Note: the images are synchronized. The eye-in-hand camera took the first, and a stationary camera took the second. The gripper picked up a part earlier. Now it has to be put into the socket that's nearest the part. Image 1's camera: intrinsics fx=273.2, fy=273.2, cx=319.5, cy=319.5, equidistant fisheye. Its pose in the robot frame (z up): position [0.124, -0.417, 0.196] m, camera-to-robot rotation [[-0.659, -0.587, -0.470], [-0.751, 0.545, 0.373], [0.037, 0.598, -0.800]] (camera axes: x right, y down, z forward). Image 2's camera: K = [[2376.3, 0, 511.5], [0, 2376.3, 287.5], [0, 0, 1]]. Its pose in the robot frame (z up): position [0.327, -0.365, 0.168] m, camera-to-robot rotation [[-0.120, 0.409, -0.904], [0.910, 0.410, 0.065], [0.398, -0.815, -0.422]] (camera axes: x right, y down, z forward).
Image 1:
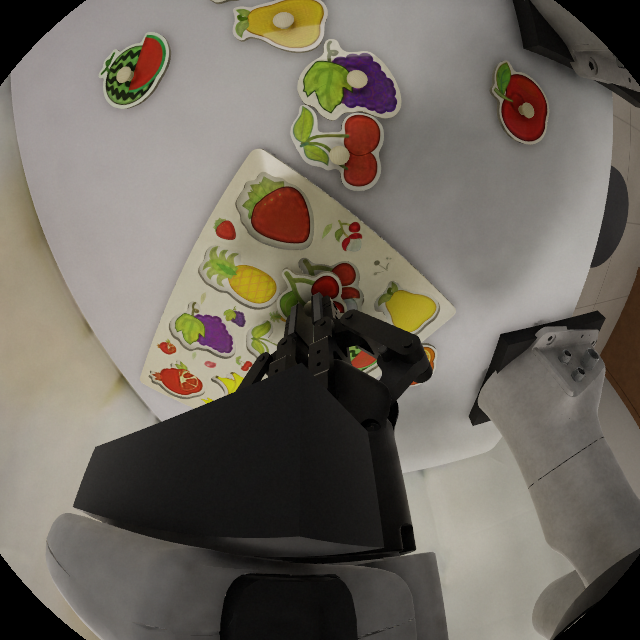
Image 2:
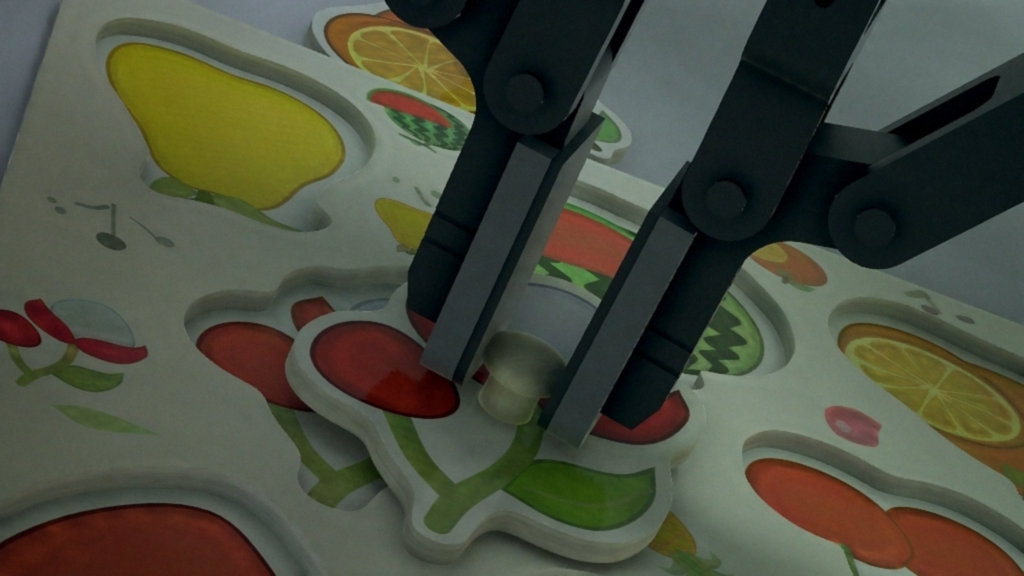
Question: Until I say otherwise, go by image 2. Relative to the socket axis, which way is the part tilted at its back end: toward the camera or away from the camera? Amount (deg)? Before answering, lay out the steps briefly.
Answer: If it were straight, the part would be seen about 62° from end-on
It's seen about 58° from end-on
Its back end leans 62 - 58 = 4° toward the camera, so its leading end points away from the camera
So: Toward, 4°
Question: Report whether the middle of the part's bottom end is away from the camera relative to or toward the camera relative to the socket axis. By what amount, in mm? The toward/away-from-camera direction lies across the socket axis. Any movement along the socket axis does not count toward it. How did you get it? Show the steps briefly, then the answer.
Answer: Image 2: leading end at (510, 421), socket at (411, 387)
Image 1: leading end at (312, 306), socket at (329, 296)
Let g be the gap along the axis, d the offset away from image 2's camera, and s the offset to the right in image 2
s ≈ 14.9 mm
In image 2 it looks 1.6 mm out along the axis: 0.88 g + 0.47 d - 0.01 s = 1.6
In image 1 it looks -14.4 mm across the axis (right is positive): 0.5 d - 0.87 s = -14.4
Solving: g = 3.5 mm, d = -2.9 mm
So: Toward, 2.9 mm
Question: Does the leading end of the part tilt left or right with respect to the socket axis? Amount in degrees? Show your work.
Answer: Leading end at (510, 421)
10 mm back along its center line: (538, 367)
If it were straight, that would be at (539, 365)
The difference has a component of 0.4 px left
At about 7.15 px/mm, that's 0.4 / 7.15 = 0.1 mm
Its back end leans asin(0.1 / 10) = 1° that way, so its leading end points right
So: Right, 1°
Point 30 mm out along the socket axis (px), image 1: (331, 318)
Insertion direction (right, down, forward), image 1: [-0.04, -0.60, 0.80]
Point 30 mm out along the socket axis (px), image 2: (493, 214)
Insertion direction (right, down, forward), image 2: [-0.40, 0.81, 0.42]
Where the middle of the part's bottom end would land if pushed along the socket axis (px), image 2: (500, 441)
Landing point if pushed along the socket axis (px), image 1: (312, 303)
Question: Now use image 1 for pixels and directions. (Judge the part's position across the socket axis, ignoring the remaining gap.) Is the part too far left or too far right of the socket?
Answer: left
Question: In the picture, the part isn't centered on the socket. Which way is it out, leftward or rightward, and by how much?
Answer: Leftward, 14.1 mm
